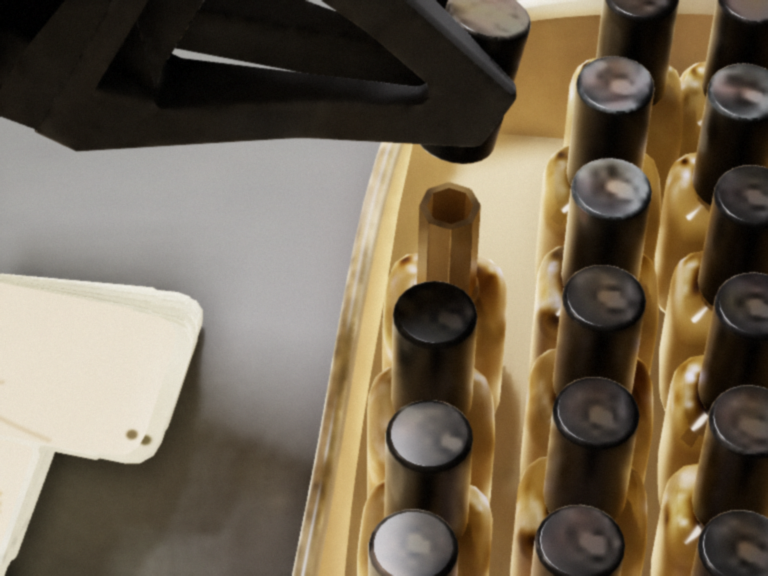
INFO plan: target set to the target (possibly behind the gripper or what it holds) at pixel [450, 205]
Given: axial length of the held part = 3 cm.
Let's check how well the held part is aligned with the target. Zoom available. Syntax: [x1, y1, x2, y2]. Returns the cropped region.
[330, 0, 700, 370]
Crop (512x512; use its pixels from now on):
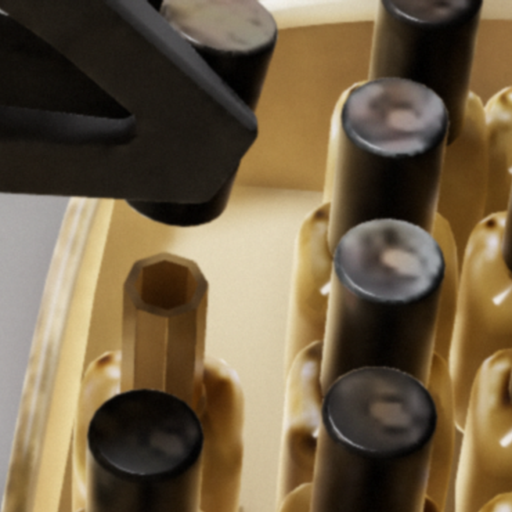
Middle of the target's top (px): [166, 284]
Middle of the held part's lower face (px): [170, 192]
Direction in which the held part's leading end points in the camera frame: [-0.20, 0.73, 0.65]

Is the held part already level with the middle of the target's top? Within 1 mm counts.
No
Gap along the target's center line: 19.9 mm
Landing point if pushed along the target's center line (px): [166, 285]
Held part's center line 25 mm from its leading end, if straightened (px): [176, 66]

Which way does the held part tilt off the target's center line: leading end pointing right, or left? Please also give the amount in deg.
Left, 11°

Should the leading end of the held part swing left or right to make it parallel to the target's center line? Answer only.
Right

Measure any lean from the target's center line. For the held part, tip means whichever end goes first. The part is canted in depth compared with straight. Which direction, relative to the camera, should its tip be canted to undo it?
Away from the camera

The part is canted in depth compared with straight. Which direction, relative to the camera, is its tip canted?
Toward the camera

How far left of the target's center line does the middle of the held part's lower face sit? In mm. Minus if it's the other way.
0.0
